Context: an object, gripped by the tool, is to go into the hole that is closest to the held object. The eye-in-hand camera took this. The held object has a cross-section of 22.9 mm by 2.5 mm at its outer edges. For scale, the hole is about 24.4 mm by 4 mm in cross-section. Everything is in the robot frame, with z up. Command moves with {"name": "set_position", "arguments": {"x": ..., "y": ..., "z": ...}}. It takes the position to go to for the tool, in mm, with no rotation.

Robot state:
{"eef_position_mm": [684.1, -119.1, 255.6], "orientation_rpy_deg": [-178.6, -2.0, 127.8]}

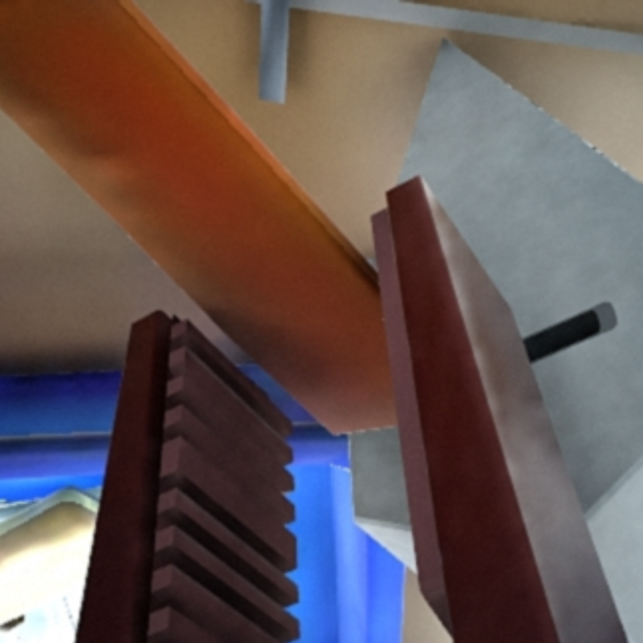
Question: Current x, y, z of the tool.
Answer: [684.1, -119.1, 255.6]

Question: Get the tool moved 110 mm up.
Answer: {"name": "set_position", "arguments": {"x": 684.1, "y": -119.1, "z": 365.6}}
